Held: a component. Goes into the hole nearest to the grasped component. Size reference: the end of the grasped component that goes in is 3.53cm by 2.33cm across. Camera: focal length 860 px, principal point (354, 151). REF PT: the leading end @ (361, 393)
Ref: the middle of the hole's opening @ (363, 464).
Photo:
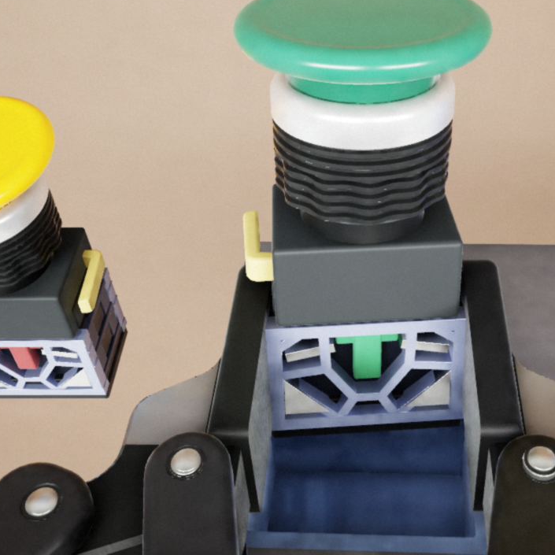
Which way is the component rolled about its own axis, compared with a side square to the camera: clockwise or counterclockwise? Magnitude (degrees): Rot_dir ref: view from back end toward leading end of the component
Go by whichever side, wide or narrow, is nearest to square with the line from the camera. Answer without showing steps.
counterclockwise, 5°
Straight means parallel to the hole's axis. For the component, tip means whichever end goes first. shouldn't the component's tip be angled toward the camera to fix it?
no
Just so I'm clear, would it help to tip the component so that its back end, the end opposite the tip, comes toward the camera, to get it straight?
Yes
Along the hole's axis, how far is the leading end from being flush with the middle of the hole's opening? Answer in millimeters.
9 mm
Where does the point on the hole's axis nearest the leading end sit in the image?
(362, 433)
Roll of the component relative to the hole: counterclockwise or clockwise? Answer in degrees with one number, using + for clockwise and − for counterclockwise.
-8
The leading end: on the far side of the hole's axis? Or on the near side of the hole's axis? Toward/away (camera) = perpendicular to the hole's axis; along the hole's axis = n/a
far side
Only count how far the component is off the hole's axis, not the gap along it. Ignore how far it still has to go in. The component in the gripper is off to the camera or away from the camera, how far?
Away from the camera, 9 mm.
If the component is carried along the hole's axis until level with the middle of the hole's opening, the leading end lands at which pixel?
(362, 423)
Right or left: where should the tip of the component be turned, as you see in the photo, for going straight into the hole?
right
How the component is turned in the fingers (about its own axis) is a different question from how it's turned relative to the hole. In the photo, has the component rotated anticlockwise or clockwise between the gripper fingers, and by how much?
It has rotated 7° anticlockwise between the fingers.
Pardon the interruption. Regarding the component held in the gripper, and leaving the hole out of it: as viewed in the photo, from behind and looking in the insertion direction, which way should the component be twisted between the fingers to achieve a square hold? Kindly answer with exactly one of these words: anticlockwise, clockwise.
clockwise
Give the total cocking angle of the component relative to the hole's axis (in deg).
8°
